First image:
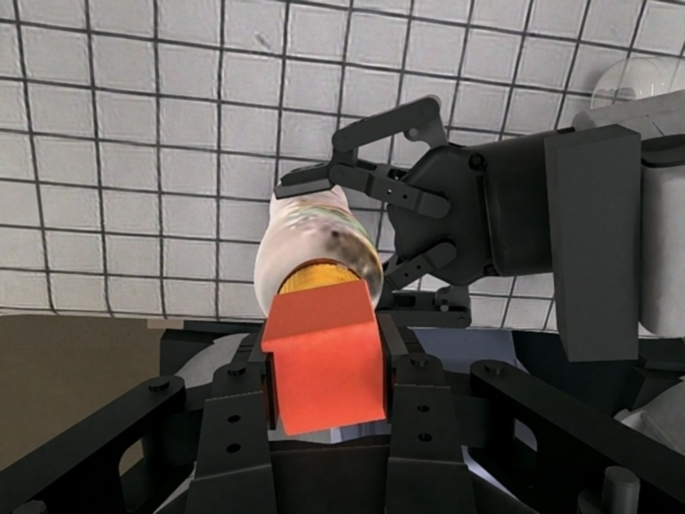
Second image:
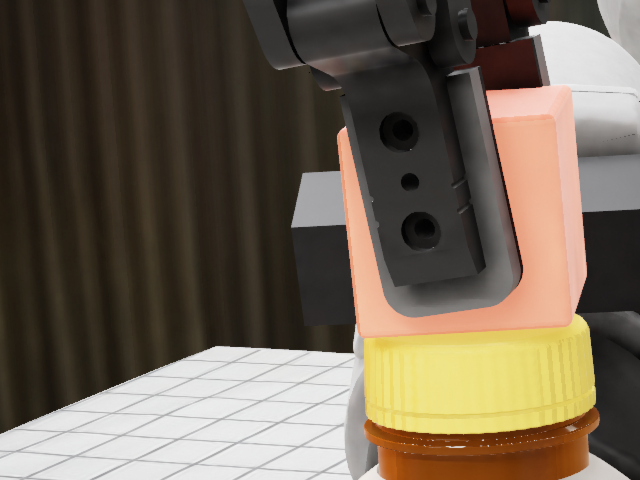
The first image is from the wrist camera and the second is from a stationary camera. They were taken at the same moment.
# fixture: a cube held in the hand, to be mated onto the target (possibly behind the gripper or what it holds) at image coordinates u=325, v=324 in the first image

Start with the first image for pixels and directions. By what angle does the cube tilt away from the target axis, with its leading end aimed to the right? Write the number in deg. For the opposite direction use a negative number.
+3

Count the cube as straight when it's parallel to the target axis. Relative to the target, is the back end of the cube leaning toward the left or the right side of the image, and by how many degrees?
Toward the left side, 3 degrees

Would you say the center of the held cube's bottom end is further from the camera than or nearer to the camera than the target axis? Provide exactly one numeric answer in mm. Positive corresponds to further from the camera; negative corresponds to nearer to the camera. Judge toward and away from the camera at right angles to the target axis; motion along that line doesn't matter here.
+0.2

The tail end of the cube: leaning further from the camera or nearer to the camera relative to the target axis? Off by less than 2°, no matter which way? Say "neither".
neither

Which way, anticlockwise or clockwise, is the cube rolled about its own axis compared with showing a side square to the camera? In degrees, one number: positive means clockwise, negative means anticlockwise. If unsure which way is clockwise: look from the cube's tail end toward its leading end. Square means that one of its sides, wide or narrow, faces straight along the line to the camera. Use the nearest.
-9
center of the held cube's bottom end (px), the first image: (327, 327)
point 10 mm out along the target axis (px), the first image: (327, 337)
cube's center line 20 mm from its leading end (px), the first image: (328, 355)
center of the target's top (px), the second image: (475, 323)
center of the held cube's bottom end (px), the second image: (476, 308)
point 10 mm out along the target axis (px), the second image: (472, 265)
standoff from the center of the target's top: 2.3 mm
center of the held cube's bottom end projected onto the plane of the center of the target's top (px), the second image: (477, 322)
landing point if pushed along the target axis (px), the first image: (327, 324)
